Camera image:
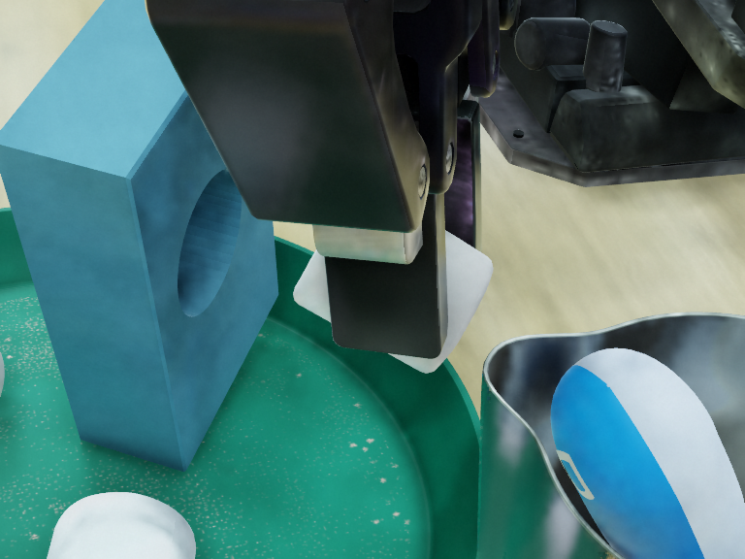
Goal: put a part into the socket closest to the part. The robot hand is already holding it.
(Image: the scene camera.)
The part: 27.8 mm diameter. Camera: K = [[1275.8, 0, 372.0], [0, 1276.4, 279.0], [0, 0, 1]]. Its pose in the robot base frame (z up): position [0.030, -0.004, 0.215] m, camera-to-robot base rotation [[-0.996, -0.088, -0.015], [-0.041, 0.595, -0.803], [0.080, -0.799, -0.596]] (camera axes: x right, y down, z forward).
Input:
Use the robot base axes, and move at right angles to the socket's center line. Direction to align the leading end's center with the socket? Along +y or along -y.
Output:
+y
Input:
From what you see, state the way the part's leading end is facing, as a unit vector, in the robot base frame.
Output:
[0.91, -0.22, 0.37]
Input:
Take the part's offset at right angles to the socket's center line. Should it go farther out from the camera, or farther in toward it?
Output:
Farther out from the camera, 4 mm.
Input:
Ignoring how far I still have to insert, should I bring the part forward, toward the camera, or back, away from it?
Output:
I should bring it back.
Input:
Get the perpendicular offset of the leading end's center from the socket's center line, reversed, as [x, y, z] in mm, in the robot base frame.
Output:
[0.2, 0.7, -8.2]
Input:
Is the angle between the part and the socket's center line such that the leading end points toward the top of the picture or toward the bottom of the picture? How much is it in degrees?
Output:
15 deg up
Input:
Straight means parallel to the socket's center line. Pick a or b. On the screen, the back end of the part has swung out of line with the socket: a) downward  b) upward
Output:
a
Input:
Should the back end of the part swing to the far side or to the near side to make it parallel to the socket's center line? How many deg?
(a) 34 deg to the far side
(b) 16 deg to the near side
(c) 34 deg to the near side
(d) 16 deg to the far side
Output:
b
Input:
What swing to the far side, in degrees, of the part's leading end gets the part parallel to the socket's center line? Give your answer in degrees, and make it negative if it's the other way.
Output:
+16
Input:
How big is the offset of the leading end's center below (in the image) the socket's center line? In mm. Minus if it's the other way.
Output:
-7
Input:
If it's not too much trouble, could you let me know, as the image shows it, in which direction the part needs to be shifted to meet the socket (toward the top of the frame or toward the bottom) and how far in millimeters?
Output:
Toward the bottom of the frame, 7 mm
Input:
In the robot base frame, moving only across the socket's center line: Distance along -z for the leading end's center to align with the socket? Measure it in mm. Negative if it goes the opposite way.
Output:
+8
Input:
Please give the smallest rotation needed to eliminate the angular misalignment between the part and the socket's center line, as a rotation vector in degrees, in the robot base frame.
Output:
[6, 21, -3]
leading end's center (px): x=323, y=238
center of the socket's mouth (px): x=210, y=243
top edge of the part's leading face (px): x=357, y=178
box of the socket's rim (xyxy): [177, 169, 241, 316]
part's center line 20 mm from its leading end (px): x=409, y=288
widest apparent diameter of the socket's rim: 152 px
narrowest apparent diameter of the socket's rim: 52 px
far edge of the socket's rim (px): x=234, y=248
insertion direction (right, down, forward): [-0.94, -0.25, 0.21]
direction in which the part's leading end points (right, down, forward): [-0.86, -0.50, -0.06]
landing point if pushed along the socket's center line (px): x=212, y=208
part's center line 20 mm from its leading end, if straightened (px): x=418, y=263
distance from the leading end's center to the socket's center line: 8 mm
